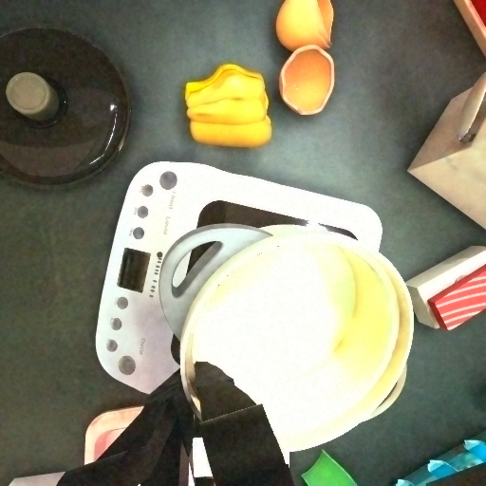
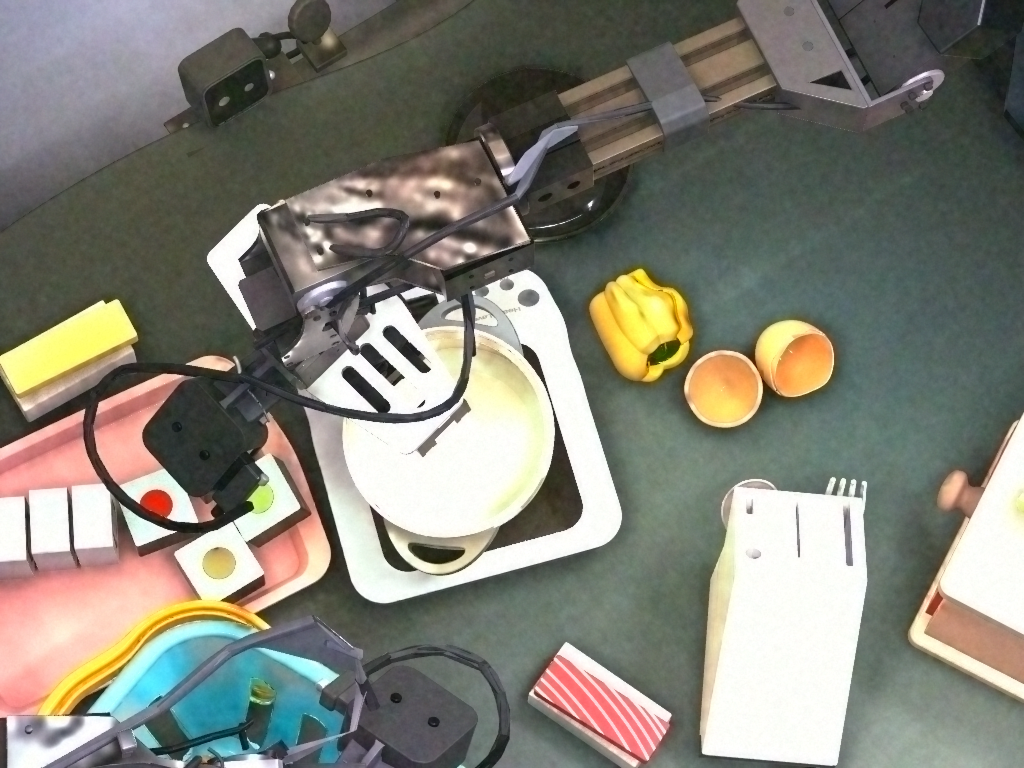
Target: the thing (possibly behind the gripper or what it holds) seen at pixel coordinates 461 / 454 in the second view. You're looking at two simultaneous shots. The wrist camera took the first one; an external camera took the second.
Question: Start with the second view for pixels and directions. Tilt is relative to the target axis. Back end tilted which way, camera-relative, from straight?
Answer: Toward the camera.
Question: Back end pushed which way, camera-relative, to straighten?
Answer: Away from the camera.
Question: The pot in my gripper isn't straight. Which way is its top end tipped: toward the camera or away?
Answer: Toward the camera.
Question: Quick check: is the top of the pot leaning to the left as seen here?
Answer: Yes.
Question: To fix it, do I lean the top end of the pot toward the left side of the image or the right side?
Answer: Right side
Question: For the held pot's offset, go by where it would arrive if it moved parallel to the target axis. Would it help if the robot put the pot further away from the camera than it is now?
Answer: No
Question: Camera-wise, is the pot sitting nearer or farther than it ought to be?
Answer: farther
